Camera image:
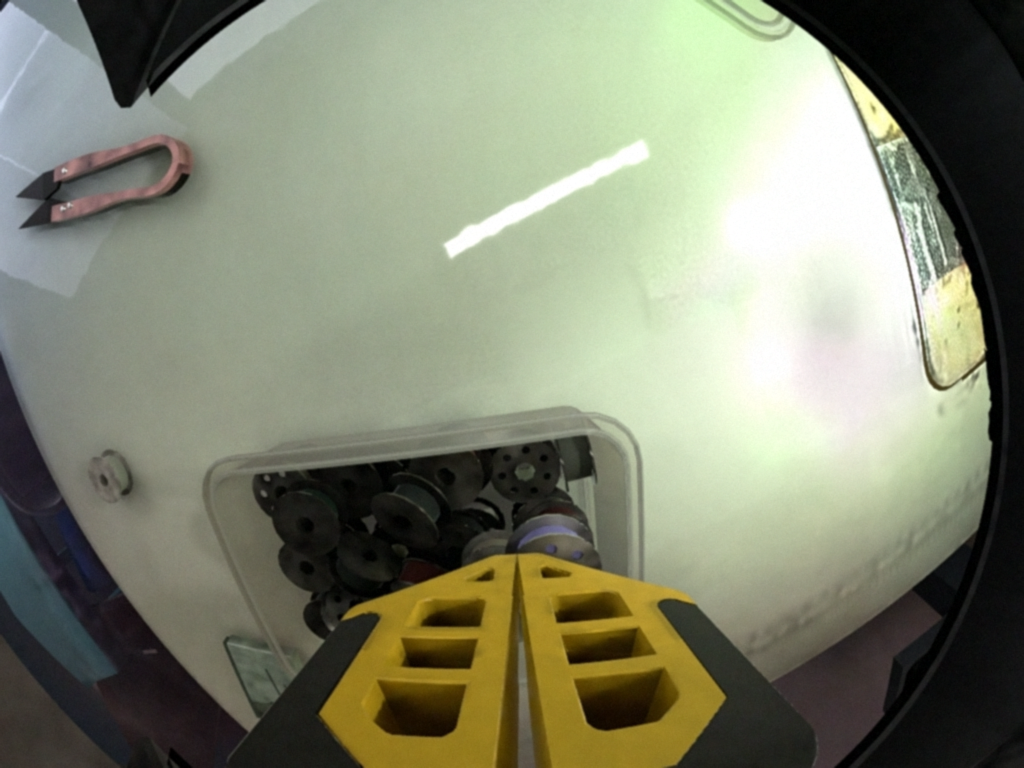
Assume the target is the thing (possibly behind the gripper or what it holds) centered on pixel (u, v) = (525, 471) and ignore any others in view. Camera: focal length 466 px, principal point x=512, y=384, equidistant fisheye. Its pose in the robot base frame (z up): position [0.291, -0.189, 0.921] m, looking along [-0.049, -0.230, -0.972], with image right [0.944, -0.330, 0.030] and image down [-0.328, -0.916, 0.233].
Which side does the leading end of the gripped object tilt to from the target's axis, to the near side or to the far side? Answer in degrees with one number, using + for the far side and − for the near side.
1
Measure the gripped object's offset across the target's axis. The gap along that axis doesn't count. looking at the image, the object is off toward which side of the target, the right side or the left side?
the right side
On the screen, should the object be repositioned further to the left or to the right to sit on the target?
It should be repositioned further to the left.
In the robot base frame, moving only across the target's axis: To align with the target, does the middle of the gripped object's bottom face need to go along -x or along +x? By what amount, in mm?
-x, 1.8 mm
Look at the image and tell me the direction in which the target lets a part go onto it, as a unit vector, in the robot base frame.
[0.00, 0.00, -1.00]
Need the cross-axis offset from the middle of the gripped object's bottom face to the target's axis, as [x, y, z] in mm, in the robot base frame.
[-1.8, 6.8, 0.0]
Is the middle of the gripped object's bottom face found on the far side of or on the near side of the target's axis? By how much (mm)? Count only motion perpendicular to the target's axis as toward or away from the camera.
Far side, 6.4 mm
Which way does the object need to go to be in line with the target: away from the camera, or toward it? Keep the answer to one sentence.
It needs to go toward the camera.
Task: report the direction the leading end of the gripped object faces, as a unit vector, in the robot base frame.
[-0.01, -0.01, -1.00]
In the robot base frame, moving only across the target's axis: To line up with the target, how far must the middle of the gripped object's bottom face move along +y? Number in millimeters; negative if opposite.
6.8
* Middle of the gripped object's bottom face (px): x=550, y=553
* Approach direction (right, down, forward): [-0.03, -0.23, 0.97]
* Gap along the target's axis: 33.8 mm
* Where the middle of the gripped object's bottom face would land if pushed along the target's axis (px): x=538, y=489
